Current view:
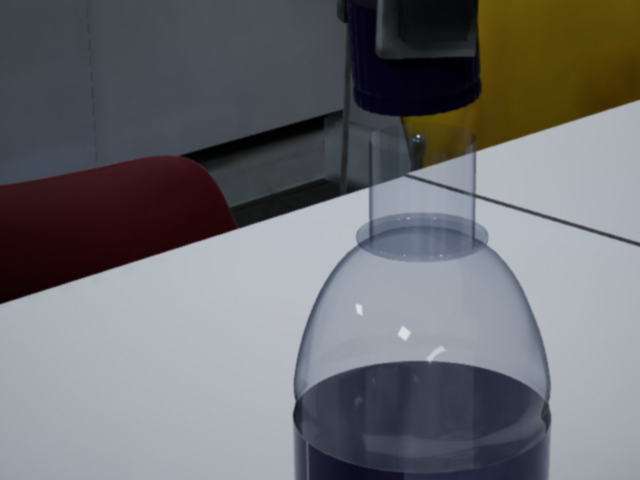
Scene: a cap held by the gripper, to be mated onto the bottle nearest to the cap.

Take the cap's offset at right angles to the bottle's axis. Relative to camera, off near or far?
Far
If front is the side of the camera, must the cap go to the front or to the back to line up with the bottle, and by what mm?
To the front, 9 mm.
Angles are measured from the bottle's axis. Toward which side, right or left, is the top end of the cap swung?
left
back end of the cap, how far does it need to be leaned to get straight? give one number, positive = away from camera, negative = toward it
+3°
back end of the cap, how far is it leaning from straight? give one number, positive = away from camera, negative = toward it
-3°
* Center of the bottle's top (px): (422, 233)
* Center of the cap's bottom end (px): (417, 97)
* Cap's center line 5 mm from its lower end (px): (416, 77)
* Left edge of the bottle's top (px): (355, 233)
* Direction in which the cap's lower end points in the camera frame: [0.08, 0.92, 0.38]
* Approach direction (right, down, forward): [0.02, 0.94, 0.34]
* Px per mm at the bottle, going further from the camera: 1.4
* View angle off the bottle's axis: 70°
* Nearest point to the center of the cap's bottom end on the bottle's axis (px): (422, 108)
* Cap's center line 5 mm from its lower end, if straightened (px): (417, 76)
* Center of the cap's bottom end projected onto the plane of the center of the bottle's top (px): (417, 220)
